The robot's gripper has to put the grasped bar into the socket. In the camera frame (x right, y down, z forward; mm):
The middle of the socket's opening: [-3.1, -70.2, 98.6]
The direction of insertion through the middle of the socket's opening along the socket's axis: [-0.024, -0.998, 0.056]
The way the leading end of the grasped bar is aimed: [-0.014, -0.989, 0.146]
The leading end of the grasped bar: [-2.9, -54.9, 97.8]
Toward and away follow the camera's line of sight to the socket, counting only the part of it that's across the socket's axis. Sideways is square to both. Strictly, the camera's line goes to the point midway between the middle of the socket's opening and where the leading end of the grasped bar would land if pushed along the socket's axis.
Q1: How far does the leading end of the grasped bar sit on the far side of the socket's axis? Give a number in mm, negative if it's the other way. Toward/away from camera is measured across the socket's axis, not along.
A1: 0

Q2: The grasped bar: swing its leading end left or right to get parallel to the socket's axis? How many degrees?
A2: 1° left

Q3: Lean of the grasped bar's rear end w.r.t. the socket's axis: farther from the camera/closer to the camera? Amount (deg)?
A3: 5° closer
